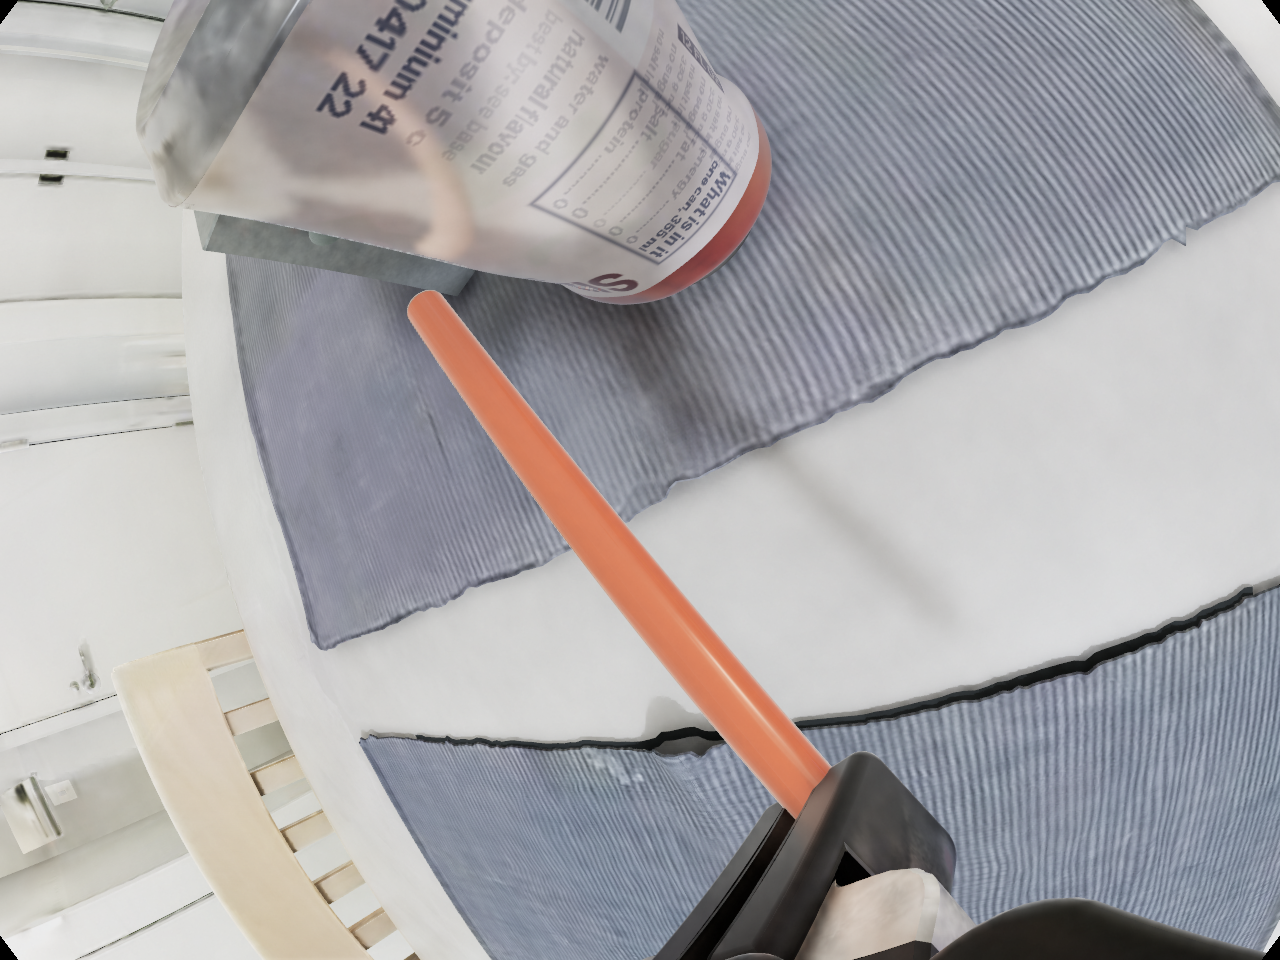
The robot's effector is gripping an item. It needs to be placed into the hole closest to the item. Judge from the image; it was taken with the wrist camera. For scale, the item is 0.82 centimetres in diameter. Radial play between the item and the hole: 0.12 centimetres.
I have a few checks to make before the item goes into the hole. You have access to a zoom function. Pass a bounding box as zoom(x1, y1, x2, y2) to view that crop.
zoom(220, 70, 640, 490)
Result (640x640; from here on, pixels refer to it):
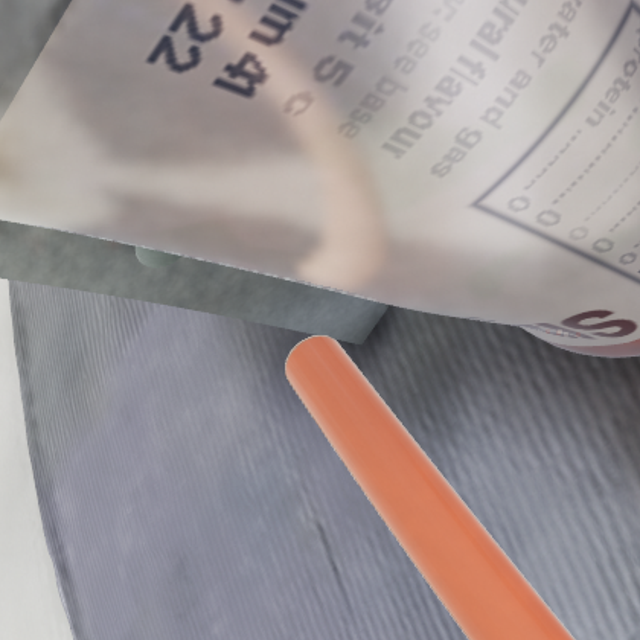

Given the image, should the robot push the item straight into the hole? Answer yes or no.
No. Tilt the item's back end 10° away from the viewer, pivoting on its leading end. Move the item 8.9 mm to the left and 5.1 mm away from the viewer. Then slide it straight in.
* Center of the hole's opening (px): (163, 241)
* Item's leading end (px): (312, 361)
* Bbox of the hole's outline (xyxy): [135, 214, 192, 267]
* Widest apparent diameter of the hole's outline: 62 px
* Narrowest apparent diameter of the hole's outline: 46 px
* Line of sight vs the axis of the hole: 37°
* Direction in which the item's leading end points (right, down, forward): [-0.61, -0.70, 0.37]
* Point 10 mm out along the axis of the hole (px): (181, 271)

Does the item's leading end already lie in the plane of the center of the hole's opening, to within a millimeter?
No
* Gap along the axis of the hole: 47.8 mm
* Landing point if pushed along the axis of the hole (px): (196, 191)
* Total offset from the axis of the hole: 10.2 mm
